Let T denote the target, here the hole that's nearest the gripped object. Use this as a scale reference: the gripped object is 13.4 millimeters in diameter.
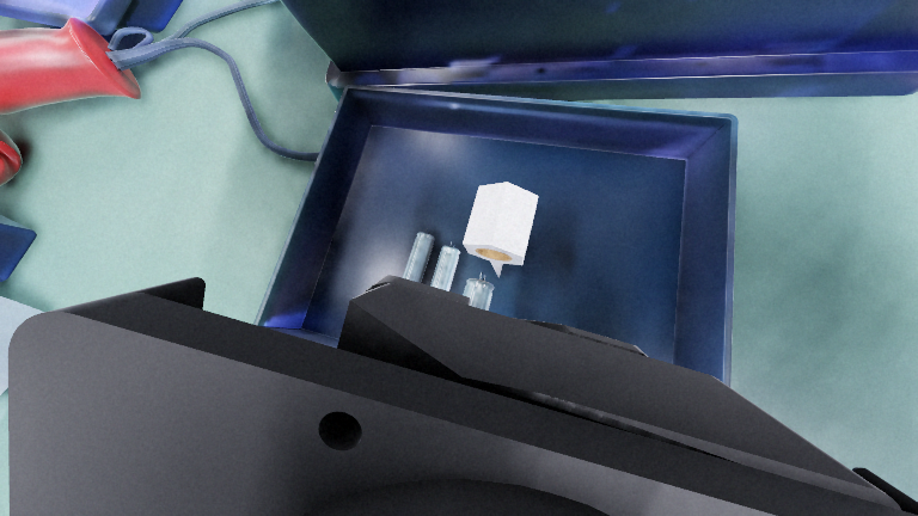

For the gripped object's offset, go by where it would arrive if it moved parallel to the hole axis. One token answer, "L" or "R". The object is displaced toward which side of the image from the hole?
L
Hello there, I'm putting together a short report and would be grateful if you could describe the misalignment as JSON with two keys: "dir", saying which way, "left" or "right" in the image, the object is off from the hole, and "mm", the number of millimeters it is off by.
{"dir": "left", "mm": 2.5}
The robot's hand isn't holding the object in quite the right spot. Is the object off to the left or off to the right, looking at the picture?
It's off to the left.
